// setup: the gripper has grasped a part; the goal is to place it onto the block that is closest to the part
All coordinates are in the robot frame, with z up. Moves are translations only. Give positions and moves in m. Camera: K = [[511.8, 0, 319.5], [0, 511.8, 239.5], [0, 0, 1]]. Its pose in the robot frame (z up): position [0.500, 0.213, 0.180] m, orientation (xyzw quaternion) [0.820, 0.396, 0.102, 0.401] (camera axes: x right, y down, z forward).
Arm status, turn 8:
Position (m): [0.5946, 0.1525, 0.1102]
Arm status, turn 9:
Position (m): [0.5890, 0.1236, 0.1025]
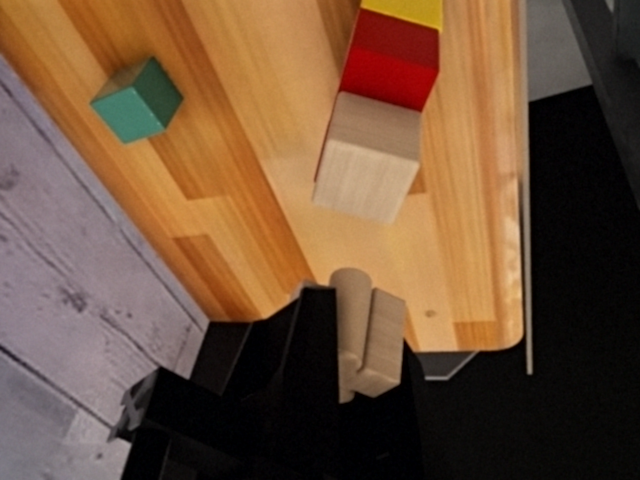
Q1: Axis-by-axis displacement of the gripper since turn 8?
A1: [-0.0056, -0.0289, -0.0077]
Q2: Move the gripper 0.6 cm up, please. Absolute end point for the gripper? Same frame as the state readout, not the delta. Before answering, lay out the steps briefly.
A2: Now at [0.5890, 0.1236, 0.1025]
Move by [0.0000, 0.0000, 0.0060]
x: 0.5890 + 0.0000 = 0.5890
y: 0.1236 + 0.0000 = 0.1236
z: 0.1025 + 0.0060 = 0.1085
So: [0.5890, 0.1236, 0.1085]
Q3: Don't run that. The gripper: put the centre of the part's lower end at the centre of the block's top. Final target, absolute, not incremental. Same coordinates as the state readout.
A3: [0.5795, 0.1326, 0.0685]
